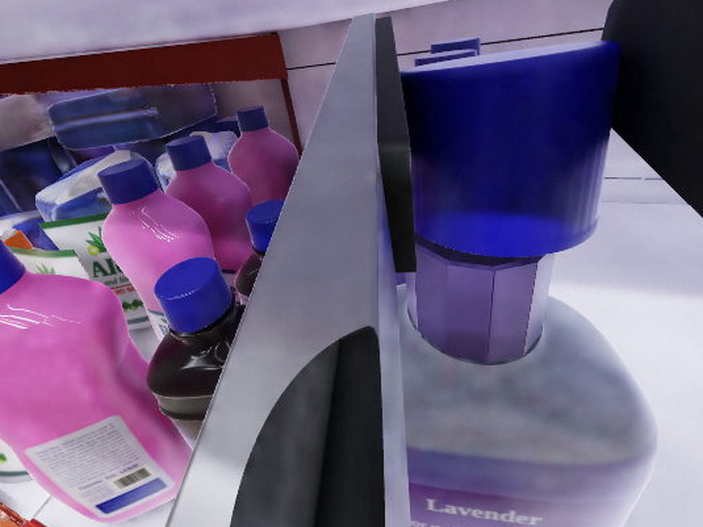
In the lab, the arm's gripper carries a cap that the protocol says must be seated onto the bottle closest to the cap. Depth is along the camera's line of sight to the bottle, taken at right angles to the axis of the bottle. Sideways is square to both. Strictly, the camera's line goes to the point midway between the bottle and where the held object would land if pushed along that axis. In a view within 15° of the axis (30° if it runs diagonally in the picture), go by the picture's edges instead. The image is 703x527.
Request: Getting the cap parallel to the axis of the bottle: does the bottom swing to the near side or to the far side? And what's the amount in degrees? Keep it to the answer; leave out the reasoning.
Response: Far side, 4°
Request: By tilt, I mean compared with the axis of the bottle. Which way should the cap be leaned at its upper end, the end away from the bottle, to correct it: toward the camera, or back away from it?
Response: Toward the camera
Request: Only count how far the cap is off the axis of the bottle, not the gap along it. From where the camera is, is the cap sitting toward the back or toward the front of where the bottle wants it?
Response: back
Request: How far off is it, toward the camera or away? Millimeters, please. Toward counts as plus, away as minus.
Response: -2 mm
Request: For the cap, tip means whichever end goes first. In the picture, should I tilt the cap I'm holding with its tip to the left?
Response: Yes
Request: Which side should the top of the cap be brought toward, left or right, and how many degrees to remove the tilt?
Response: Right, 2°
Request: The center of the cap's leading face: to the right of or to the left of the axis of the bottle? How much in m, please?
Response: Right, 0.003 m
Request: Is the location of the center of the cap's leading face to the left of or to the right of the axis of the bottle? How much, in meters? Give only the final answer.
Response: Right, 0.003 m
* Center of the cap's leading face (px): [489, 208]
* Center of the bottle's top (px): [472, 223]
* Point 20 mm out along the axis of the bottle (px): [476, 142]
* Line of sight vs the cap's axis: 64°
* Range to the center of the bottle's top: 8.1 cm
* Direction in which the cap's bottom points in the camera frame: [0.15, 0.92, 0.35]
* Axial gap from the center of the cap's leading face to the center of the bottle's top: 0.003 m
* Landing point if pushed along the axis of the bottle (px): [489, 220]
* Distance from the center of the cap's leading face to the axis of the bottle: 0.004 m
